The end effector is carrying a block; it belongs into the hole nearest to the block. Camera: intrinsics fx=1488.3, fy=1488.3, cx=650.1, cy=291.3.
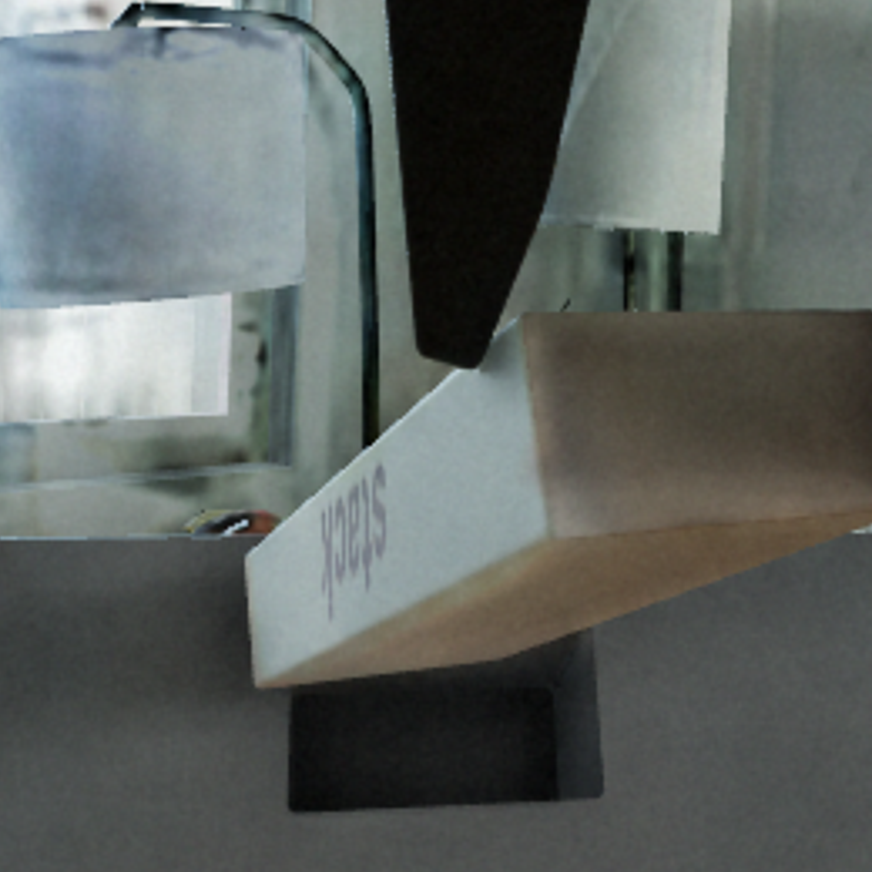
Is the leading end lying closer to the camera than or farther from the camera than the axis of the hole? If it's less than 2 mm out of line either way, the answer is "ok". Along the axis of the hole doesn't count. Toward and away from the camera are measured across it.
Farther
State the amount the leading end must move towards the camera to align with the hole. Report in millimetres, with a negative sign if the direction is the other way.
7
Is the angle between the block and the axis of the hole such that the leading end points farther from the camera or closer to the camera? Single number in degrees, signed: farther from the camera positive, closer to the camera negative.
6
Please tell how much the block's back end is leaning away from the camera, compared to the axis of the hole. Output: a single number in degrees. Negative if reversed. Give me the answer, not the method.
-6
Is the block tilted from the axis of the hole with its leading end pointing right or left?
Left
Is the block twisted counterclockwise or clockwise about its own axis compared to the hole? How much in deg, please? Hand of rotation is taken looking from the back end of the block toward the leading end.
Counterclockwise, 8 degrees
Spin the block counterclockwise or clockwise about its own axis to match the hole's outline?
Clockwise
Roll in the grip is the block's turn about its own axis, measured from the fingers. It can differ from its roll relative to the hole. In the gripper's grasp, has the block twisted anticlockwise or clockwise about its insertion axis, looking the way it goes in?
Anticlockwise
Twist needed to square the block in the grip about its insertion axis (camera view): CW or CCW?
CW
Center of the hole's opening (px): (447, 710)
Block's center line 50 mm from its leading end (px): (565, 504)
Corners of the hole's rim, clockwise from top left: (292, 623), (591, 617), (605, 798), (287, 813)
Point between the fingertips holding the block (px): (661, 400)
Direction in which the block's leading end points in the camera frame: [-0.44, 0.33, 0.84]
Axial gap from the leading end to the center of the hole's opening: 4 mm
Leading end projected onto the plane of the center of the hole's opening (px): (373, 622)
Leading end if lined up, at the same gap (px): (452, 698)
